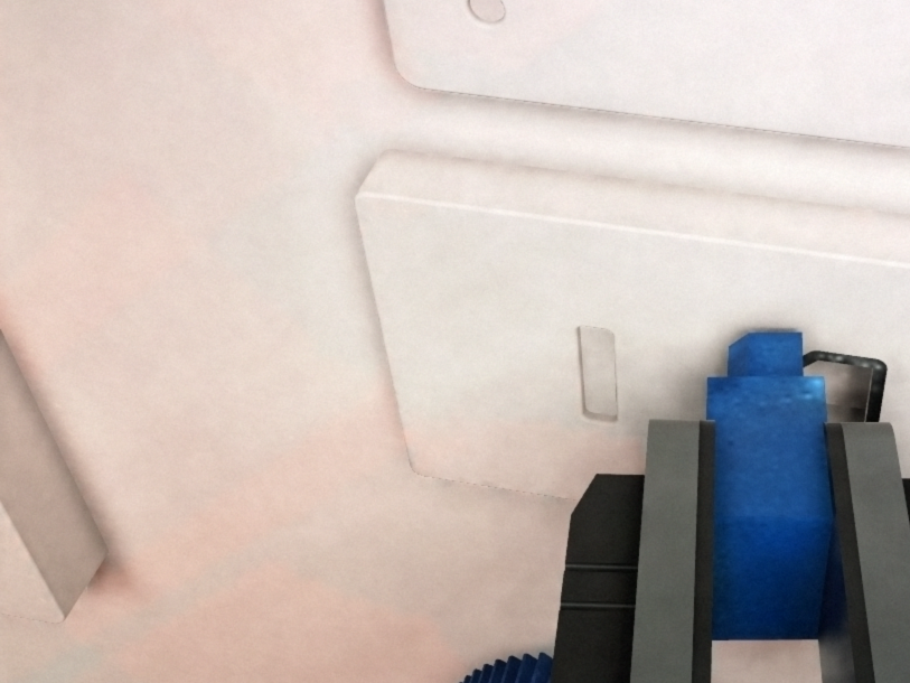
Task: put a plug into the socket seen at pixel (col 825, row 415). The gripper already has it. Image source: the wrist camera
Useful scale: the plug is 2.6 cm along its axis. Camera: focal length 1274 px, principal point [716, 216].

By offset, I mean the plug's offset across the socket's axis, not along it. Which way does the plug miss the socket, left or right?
left

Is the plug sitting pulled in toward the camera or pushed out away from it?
Pulled in toward the camera, 6 mm.

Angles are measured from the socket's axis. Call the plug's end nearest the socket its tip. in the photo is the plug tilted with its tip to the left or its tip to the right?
left

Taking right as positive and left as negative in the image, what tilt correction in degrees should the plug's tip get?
10°

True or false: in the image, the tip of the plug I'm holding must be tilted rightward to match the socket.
True
